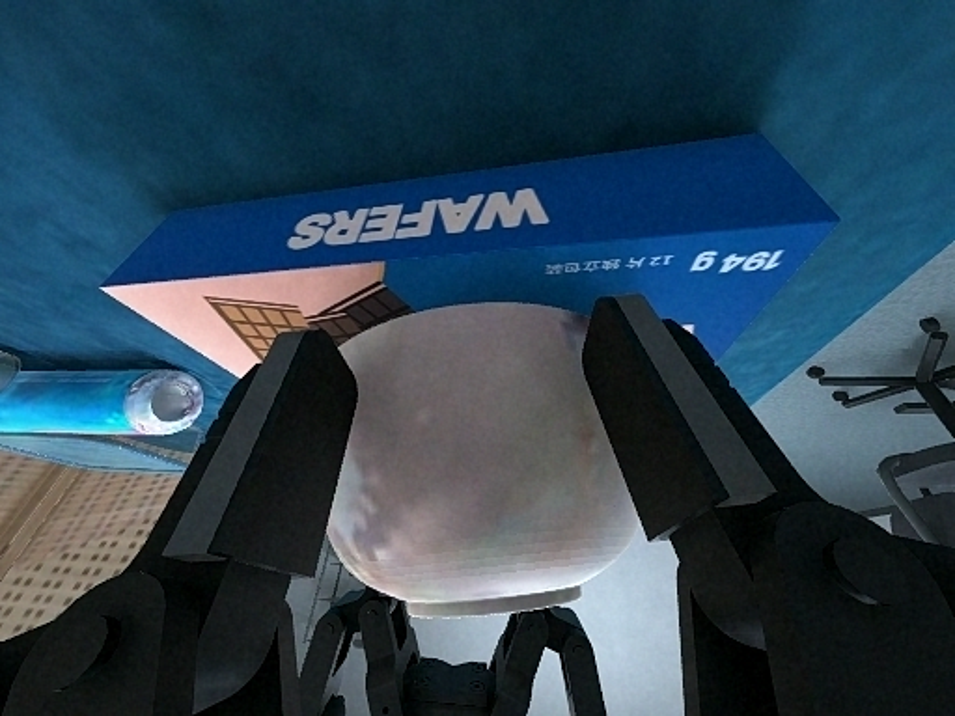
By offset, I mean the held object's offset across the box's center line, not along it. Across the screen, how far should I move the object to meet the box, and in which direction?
15 mm to the left
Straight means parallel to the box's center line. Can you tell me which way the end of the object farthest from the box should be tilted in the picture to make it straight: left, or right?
Left
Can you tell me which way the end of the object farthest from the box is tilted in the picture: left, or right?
Right
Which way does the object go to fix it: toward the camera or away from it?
Toward the camera, 5 mm.
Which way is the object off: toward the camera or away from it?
Away from the camera, 5 mm.
